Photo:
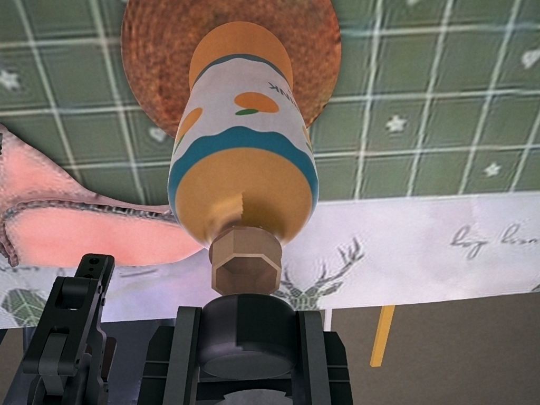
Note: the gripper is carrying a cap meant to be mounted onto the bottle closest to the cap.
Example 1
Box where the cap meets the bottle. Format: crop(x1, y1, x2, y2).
crop(150, 235, 320, 405)
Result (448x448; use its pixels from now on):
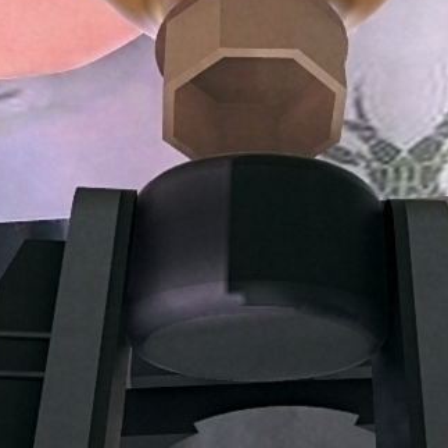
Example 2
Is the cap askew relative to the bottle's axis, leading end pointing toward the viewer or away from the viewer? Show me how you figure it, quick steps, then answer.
If it were straight, the cap would be seen about 51° from end-on
It's seen about 67° from end-on
Its back end leans 67 - 51 = 16° away from the viewer, so its leading end points toward the viewer
So: toward
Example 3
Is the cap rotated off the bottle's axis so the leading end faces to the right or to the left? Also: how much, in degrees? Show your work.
Leading end at (258, 199)
10 mm back along its center line: (257, 281)
If it were straight, that would be at (260, 270)
The difference has a component of 3.6 px to the left
At about 8.75 px/mm, that's 3.6 / 8.75 = 0.4 mm
Its back end leans asin(0.4 / 10) = 2° that way, so its leading end points to the right
So: 2° right
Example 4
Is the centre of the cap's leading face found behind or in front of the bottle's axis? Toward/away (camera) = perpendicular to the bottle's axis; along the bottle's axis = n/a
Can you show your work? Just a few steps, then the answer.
Leading end at (258, 199), bottle at (252, 115)
Gap along the axis ≈ 11.0 mm
Pushed straight on, it lands at (257, 130)
Its miss has a component of 15.0 px away from the viewer
Scale that way ≈ 5.41 px/mm
Offset = 15.0 / 5.41 = 2.8 mm
So: behind
